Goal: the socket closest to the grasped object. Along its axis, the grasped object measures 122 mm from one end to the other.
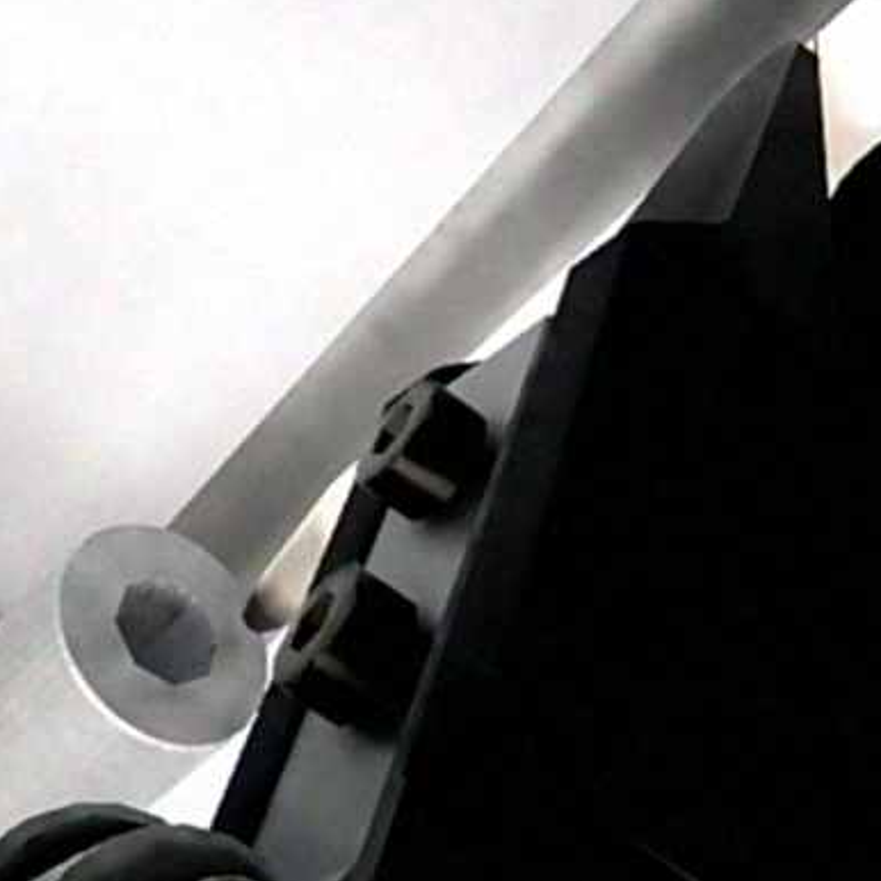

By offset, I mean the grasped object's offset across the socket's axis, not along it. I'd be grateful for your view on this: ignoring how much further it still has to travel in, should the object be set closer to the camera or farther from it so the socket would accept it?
closer

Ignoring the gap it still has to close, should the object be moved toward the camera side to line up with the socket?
Yes
